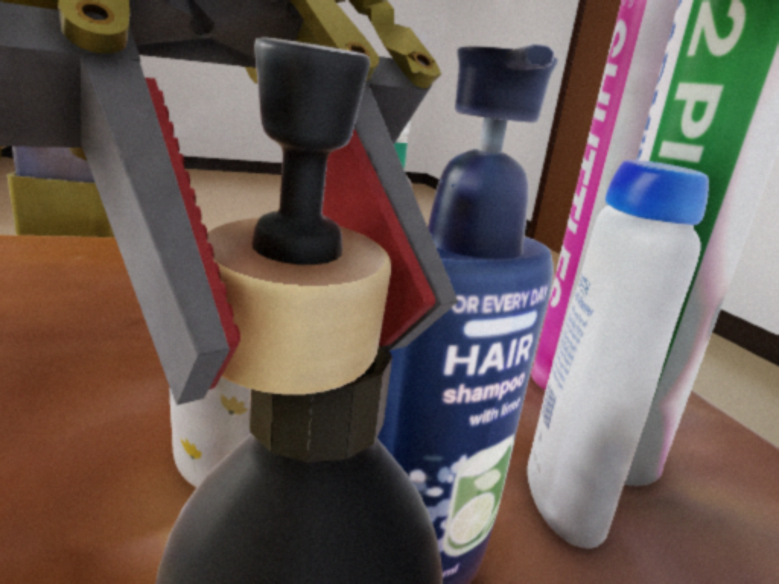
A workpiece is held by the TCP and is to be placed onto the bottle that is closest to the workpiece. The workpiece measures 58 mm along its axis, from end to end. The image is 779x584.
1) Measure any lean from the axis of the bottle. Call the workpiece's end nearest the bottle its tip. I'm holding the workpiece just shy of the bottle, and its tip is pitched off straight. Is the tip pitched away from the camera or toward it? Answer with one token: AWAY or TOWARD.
AWAY

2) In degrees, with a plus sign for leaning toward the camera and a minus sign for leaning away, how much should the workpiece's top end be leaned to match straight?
-4.9°

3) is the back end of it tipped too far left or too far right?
right

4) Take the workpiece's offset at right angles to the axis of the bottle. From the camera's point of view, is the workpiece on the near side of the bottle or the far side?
The near side.

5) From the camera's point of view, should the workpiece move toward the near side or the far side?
Toward the far side.

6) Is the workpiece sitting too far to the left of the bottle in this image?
Yes
